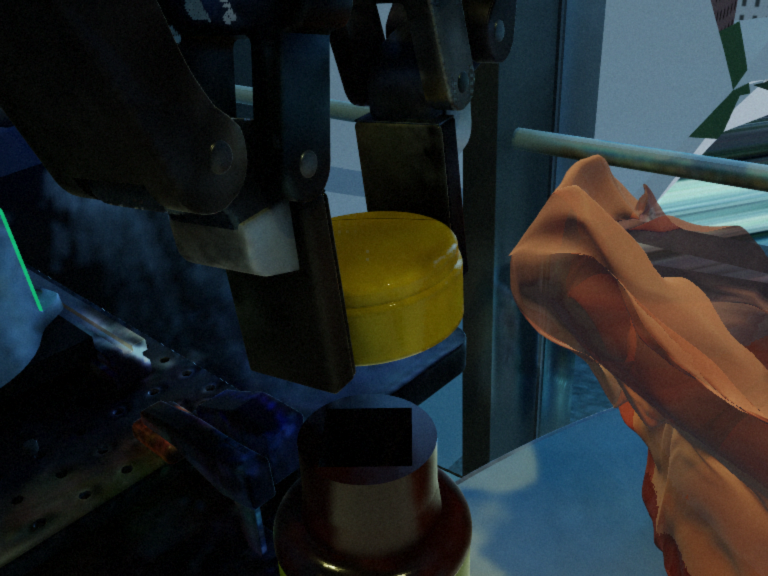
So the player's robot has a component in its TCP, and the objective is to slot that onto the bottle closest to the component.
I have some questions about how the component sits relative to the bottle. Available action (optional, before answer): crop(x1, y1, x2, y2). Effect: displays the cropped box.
crop(190, 176, 590, 576)
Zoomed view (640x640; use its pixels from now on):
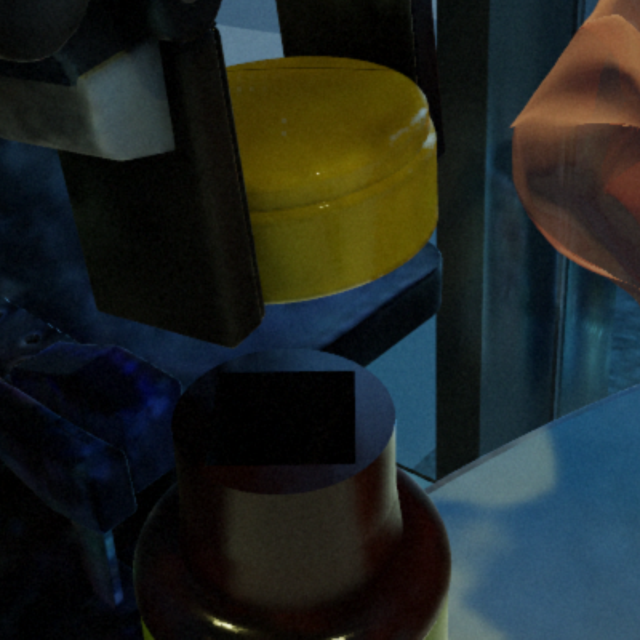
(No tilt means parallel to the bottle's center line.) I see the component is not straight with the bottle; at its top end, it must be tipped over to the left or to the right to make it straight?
It must be tipped to the right.
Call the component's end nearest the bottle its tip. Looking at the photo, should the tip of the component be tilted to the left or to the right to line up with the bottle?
To the left.
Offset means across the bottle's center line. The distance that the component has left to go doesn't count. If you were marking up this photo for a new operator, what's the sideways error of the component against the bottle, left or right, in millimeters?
Right, 1.9 mm
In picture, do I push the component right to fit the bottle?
No
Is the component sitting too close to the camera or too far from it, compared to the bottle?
Too close
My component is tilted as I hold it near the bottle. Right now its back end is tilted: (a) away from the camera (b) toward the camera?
a
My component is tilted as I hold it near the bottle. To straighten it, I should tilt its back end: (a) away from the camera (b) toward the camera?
b
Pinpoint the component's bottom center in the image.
(286, 222)
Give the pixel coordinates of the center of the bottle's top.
(284, 416)
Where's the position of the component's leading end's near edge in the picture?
(291, 302)
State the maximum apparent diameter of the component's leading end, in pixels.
305 px
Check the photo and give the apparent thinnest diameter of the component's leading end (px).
143 px
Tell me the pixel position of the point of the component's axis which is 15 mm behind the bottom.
(271, 118)
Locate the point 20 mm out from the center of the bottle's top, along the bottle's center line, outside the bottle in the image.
(276, 303)
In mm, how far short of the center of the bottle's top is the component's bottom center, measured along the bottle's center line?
34.0 mm
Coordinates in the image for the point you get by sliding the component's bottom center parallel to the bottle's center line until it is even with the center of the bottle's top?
(297, 424)
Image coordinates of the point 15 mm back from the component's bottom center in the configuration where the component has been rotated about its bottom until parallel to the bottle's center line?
(280, 120)
